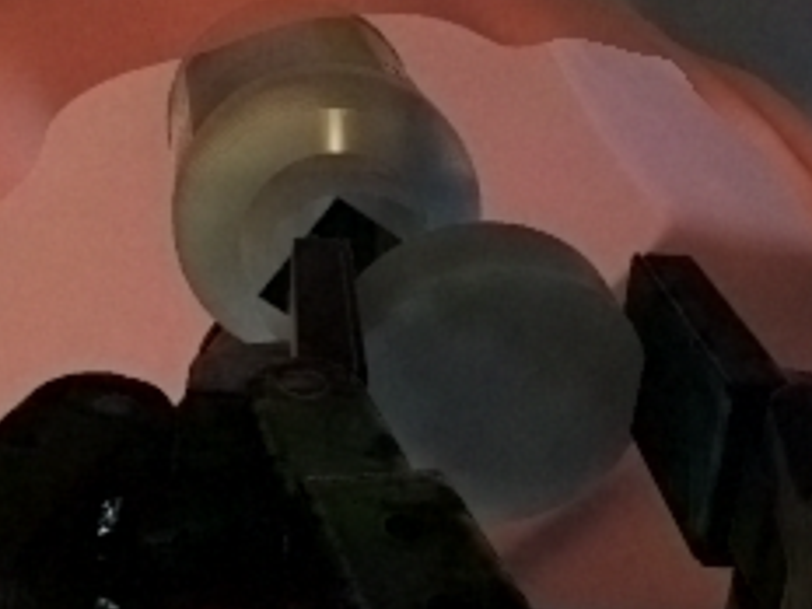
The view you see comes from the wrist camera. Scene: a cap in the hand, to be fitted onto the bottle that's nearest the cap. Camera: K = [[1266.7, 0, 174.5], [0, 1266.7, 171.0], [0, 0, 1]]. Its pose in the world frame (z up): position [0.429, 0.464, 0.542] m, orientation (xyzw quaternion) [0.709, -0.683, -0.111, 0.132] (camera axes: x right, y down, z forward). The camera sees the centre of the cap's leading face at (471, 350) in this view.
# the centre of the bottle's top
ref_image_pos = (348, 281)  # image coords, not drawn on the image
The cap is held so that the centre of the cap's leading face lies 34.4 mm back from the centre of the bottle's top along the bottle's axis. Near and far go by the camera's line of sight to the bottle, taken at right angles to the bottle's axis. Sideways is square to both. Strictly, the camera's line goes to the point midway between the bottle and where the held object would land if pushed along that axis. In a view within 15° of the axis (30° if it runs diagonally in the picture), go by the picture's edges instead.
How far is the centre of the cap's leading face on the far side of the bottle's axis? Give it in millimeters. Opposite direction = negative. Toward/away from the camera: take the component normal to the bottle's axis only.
-0.6

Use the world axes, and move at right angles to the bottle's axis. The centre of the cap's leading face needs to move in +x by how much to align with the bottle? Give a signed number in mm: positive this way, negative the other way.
-6.1

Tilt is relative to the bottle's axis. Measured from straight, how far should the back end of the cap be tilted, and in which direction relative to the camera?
4.8°, toward the camera

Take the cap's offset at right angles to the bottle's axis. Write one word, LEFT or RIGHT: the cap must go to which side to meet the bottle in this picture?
LEFT

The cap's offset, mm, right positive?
12.2 mm

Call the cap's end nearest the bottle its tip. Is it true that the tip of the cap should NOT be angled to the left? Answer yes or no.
no

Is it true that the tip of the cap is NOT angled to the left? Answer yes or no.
yes

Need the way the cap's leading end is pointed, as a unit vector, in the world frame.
[0.10, -0.02, -0.99]

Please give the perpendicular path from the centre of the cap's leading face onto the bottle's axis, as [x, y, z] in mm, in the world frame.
[-6.1, 10.6, 0.0]

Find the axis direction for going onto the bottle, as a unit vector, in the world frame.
[0.00, 0.00, -1.00]
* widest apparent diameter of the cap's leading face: 296 px
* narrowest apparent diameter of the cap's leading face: 241 px
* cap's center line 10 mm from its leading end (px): (488, 395)
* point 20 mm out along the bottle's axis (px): (369, 339)
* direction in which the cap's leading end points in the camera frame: [0.00, -0.43, 0.90]
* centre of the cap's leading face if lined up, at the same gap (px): (387, 389)
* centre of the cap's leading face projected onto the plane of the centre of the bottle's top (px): (418, 248)
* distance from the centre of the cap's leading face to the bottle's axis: 12.2 mm
